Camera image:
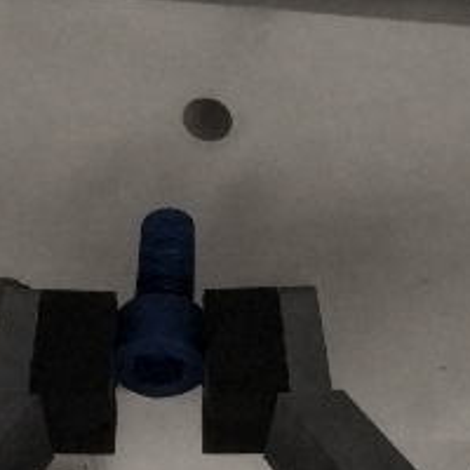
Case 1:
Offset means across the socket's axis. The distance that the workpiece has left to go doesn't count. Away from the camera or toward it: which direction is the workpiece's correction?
Toward the camera.
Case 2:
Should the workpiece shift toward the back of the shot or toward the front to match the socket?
Toward the front
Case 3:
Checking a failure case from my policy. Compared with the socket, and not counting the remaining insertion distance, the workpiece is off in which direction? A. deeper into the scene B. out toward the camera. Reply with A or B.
A
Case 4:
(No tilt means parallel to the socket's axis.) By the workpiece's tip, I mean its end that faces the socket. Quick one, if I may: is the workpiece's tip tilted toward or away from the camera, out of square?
Away
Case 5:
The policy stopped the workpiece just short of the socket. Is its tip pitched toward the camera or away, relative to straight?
Its tip is pitched away from the camera.
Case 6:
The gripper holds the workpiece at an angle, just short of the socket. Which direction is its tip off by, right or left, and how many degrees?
Left, 11.4 degrees
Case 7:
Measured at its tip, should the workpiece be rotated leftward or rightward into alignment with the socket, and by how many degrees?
Rightward, 11.4°
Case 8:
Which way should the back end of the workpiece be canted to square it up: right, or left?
It should be canted left.
